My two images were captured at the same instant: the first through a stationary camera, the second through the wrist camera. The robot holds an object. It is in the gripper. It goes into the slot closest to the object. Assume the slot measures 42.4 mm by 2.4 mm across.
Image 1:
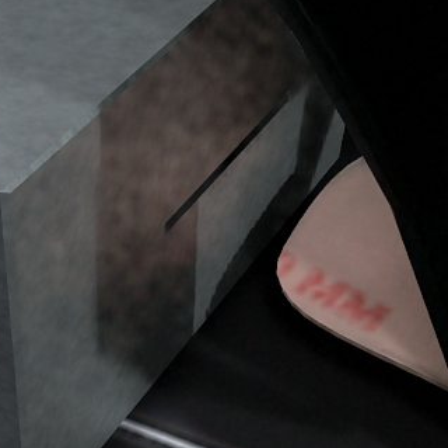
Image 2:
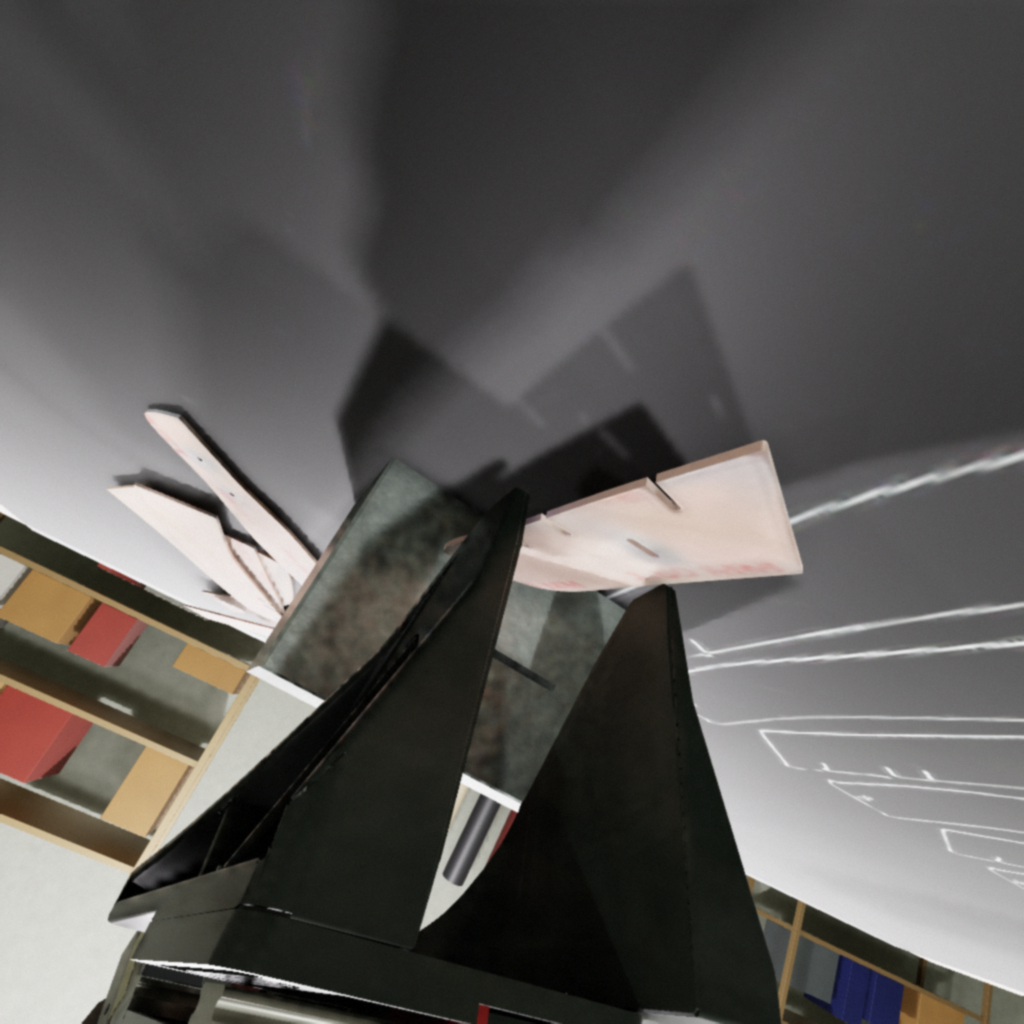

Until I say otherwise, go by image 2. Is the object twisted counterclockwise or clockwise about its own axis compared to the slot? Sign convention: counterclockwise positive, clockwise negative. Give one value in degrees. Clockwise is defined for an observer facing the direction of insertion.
14
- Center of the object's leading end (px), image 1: (304, 215)
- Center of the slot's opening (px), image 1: (230, 158)
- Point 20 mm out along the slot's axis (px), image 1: (347, 199)
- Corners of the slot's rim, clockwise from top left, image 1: (289, 89), (288, 101), (163, 235), (164, 224)
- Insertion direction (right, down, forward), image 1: [-0.80, -0.38, 0.47]
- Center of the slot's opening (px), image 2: (497, 655)
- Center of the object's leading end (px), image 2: (496, 572)
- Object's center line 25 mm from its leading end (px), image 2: (538, 562)
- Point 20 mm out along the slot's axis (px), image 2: (528, 651)
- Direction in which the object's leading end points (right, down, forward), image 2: [-0.44, 0.19, 0.88]
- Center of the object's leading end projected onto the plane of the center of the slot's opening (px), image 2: (484, 577)
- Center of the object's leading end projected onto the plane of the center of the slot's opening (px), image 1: (259, 198)
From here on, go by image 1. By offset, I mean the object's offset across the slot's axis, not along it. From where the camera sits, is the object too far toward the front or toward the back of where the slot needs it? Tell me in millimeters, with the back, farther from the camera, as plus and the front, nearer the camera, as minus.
+22.6 mm
